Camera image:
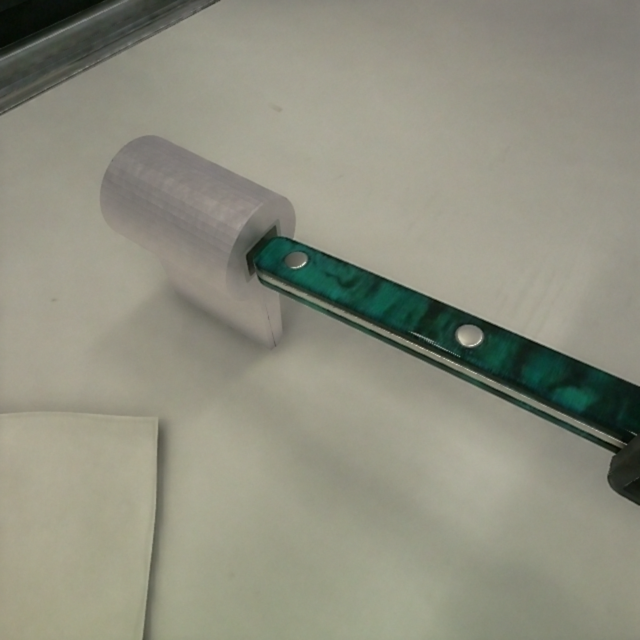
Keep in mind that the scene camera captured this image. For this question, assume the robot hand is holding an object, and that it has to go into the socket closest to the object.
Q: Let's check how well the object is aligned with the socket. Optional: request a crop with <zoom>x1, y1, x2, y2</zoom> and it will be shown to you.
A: <zoom>170, 190, 370, 390</zoom>
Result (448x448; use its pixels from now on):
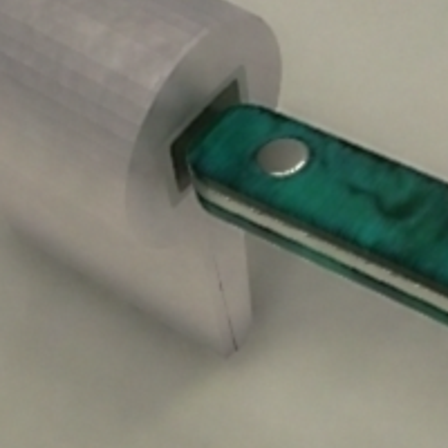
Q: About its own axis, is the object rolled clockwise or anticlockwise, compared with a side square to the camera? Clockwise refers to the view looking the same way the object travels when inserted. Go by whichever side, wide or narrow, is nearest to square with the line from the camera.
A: clockwise
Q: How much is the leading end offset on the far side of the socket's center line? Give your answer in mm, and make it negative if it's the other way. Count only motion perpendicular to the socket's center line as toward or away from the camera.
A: -1.3
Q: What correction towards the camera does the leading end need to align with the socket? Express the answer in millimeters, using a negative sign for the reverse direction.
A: -1.3
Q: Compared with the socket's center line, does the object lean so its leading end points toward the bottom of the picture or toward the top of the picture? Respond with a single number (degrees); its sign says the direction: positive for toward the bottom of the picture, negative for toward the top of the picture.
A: 3
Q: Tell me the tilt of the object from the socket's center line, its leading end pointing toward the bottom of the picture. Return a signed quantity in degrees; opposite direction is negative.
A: 3
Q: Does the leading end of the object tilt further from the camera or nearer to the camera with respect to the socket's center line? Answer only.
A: further
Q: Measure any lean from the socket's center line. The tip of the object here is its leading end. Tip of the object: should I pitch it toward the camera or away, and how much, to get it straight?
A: Toward, 5°
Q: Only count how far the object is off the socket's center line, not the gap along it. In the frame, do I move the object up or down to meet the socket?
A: up
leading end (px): (206, 147)
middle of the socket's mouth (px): (208, 136)
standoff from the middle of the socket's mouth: 1.1 mm
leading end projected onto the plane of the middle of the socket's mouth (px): (198, 143)
